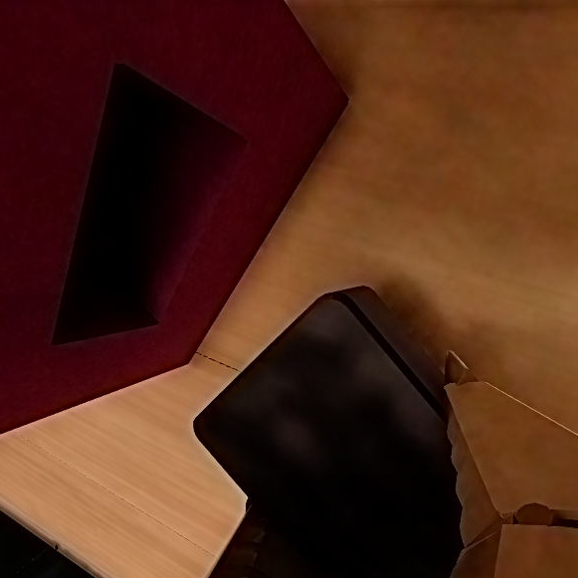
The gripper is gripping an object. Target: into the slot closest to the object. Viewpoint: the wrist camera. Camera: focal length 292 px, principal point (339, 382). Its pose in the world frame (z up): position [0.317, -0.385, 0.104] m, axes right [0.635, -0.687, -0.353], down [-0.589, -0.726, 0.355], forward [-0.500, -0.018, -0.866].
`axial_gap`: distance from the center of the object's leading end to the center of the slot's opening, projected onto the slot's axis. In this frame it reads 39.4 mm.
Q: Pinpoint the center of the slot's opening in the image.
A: (146, 246)
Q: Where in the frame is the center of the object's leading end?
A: (272, 353)
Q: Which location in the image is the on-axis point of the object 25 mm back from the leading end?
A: (331, 423)
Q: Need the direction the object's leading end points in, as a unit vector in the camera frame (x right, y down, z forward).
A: [-0.63, -0.77, -0.09]
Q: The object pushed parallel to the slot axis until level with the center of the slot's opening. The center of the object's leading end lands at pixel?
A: (170, 246)
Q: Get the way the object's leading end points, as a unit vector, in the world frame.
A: [0.09, 1.00, 0.03]
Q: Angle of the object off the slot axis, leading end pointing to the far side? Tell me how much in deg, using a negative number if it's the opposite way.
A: -4
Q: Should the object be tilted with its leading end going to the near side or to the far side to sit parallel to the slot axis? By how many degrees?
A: 4 degrees to the far side
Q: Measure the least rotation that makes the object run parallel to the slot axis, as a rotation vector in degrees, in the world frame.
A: [-1, 0, 5]
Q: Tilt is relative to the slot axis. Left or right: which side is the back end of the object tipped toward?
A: Left
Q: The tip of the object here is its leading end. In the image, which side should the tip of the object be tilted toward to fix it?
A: Left
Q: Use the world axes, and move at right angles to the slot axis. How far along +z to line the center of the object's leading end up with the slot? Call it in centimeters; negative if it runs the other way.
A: 0.7
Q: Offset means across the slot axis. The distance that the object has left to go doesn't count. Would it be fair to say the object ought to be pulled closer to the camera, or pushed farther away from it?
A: pulled
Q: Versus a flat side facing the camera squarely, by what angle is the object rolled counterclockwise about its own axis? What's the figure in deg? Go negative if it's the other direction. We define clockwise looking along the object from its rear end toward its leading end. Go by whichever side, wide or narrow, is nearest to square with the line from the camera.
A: 35
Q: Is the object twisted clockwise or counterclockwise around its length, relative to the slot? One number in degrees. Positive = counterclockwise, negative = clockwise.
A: -1
